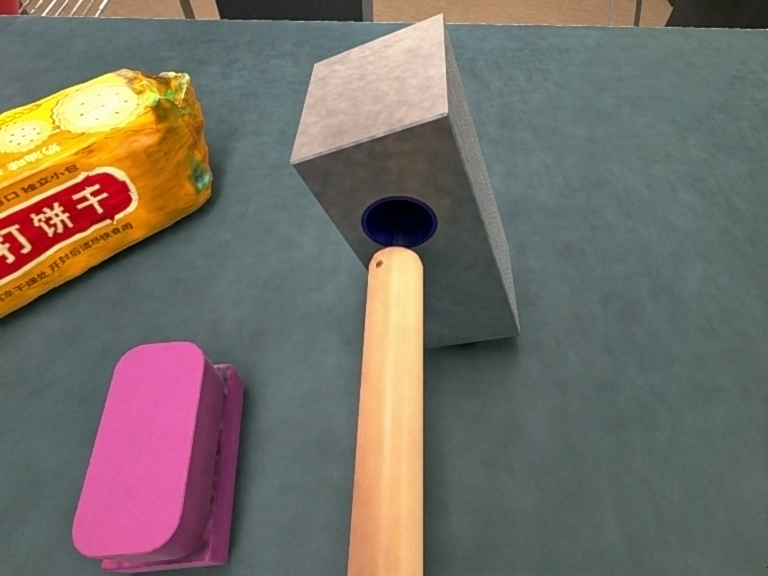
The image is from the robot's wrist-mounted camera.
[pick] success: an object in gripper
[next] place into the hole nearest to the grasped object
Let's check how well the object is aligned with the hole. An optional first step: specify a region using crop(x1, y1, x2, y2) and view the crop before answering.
crop(320, 180, 630, 490)
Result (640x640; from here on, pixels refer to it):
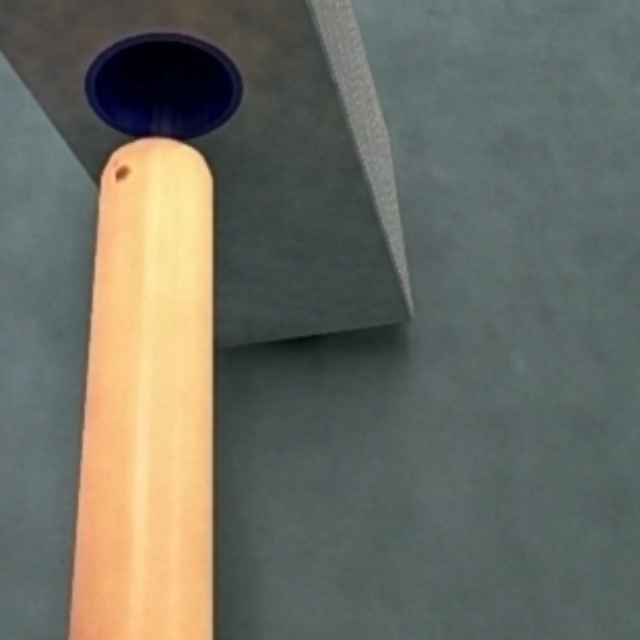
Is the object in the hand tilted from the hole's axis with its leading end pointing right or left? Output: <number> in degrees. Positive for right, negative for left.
-0.3
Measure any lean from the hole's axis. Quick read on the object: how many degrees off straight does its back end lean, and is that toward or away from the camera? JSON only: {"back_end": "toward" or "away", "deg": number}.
{"back_end": "away", "deg": 5.4}
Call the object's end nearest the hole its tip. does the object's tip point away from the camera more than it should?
no
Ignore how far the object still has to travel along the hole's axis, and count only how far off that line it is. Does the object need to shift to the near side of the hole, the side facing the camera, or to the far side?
near
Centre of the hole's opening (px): (163, 91)
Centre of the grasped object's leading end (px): (158, 151)
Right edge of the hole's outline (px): (232, 93)
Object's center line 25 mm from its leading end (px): (152, 319)
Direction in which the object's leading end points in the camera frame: [0.04, -0.87, 0.49]
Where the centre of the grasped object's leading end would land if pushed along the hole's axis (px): (159, 116)
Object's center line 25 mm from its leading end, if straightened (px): (151, 311)
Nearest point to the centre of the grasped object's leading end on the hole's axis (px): (162, 126)
